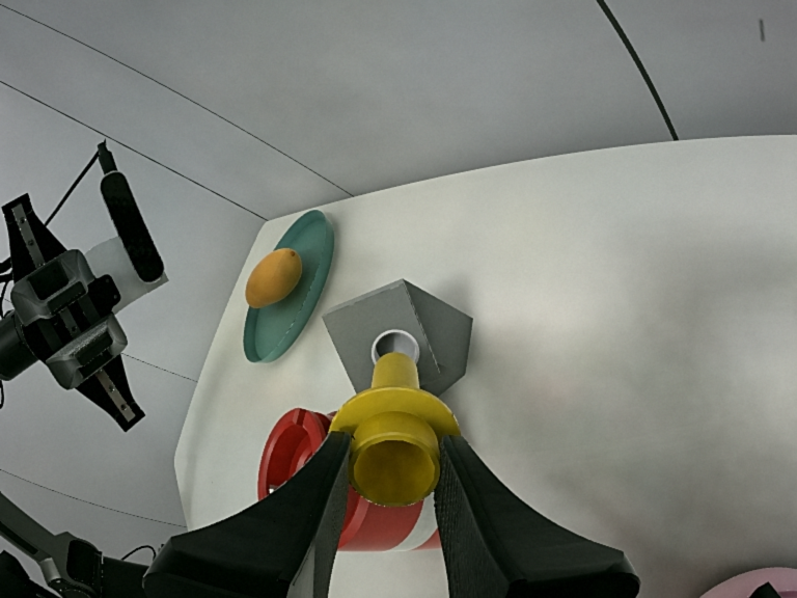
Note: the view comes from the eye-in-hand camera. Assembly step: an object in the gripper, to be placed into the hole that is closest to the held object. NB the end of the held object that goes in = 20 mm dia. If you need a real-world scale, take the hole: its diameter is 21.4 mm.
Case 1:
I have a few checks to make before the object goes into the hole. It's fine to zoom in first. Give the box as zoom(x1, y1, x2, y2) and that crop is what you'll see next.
zoom(290, 270, 480, 460)
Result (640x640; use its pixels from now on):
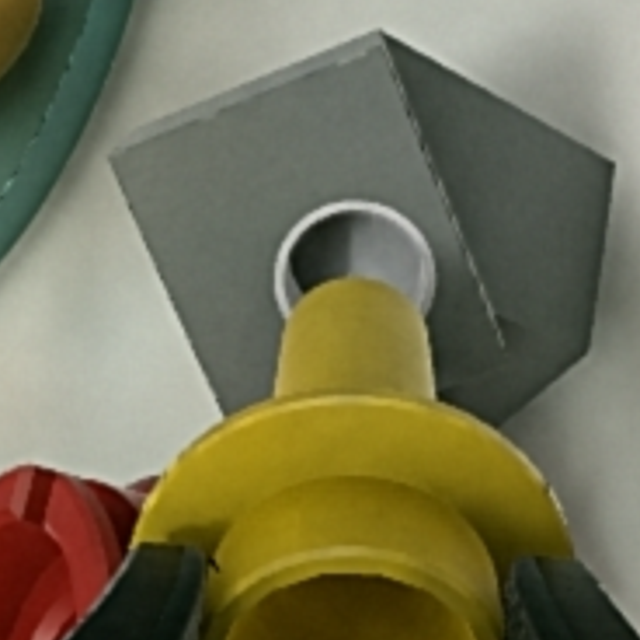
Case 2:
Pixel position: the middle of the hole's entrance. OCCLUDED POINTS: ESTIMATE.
(354, 280)
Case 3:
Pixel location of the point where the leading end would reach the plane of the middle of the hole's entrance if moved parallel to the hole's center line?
(355, 308)
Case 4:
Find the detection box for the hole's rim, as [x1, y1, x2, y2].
[283, 209, 426, 348]
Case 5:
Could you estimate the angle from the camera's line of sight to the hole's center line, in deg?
15.5 degrees
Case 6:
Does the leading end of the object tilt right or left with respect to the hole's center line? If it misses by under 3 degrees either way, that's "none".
none
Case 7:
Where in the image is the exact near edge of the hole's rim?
(355, 209)
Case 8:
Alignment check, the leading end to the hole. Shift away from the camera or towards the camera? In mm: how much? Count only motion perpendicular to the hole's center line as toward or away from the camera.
towards, 4.4 mm
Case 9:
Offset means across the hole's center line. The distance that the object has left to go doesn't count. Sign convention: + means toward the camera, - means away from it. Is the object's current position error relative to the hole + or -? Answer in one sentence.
The error is -.
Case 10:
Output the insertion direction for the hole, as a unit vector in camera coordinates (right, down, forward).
[0.00, -0.13, 0.99]
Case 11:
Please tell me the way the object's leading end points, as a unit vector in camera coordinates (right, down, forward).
[0.00, -0.19, 0.98]
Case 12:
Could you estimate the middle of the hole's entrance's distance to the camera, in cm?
19.8 cm
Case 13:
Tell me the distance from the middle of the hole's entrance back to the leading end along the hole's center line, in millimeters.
17.0 mm
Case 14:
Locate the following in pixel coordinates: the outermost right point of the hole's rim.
(426, 280)
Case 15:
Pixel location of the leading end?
(355, 343)
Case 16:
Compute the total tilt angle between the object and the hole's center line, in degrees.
3.6 degrees
